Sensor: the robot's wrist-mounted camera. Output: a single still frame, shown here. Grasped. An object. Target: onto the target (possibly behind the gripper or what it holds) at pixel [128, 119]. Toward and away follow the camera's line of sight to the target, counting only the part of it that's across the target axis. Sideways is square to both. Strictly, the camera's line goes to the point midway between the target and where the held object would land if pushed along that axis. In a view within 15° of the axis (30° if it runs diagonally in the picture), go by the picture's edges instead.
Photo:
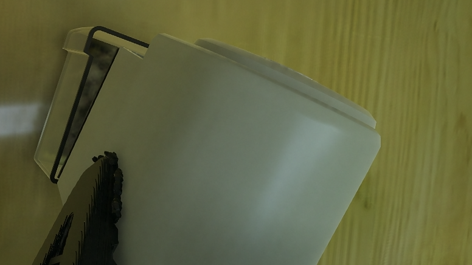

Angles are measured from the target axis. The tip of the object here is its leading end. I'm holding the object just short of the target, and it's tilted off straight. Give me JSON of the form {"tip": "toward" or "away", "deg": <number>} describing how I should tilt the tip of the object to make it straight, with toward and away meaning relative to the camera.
{"tip": "toward", "deg": 5}

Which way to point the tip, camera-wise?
Toward the camera.

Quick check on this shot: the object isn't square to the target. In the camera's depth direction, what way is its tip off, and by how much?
Away from the camera, 5°

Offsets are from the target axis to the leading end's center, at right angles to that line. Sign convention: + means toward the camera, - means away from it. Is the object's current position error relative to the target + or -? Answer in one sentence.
The error is -.

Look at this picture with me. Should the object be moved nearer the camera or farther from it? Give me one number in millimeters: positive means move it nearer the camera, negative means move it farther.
+4.8 mm

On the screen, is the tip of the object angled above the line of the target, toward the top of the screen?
Yes

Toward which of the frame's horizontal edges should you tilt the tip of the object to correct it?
Toward the bottom edge

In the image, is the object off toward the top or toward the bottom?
Bottom

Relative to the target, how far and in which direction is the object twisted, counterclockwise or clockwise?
It's twisted 5° clockwise.
